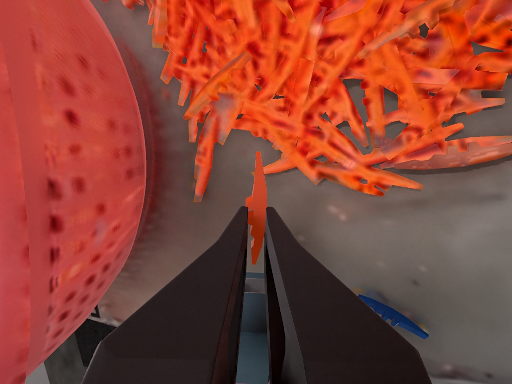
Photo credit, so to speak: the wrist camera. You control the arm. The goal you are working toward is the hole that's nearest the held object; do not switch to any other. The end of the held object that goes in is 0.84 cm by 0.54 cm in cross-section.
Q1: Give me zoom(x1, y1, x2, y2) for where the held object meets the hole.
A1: zoom(190, 180, 340, 330)
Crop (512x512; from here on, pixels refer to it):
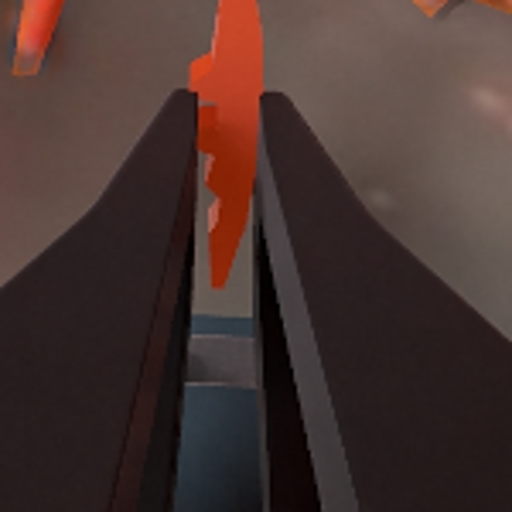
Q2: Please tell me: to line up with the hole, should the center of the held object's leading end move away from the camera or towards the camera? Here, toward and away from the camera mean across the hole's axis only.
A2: Away
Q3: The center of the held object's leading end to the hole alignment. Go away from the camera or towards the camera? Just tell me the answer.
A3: Away
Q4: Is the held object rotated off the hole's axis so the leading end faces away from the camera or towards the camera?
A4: Towards
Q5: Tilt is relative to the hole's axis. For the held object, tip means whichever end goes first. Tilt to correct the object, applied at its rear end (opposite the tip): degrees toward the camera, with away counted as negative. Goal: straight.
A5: 9°
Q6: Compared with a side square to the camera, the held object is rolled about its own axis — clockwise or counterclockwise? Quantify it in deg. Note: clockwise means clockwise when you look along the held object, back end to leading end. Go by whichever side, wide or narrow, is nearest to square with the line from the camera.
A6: Counterclockwise, 2°
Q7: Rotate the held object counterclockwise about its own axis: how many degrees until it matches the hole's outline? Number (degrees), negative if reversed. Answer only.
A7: -2
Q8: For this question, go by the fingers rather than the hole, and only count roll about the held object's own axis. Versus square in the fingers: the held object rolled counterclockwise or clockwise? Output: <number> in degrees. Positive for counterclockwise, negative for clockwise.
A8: 1
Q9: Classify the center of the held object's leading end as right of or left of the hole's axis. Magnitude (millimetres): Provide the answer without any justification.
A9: Left, 0.3 mm
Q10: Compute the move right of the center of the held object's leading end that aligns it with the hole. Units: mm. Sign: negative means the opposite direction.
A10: 0.3
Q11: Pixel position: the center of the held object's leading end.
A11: [217, 275]
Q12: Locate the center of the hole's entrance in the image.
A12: [215, 360]
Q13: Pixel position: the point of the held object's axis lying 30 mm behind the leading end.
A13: [231, 61]
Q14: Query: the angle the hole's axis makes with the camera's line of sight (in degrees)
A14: 39°
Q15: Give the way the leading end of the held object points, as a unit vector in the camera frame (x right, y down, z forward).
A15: [-0.06, 0.91, 0.40]
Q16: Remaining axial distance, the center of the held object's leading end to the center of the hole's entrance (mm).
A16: 18.6 mm
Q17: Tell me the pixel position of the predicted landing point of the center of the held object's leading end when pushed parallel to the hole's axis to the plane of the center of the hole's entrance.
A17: [212, 371]
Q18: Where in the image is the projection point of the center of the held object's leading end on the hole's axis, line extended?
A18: [220, 264]
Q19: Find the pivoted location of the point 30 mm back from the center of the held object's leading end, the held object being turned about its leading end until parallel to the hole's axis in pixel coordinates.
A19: [228, 82]
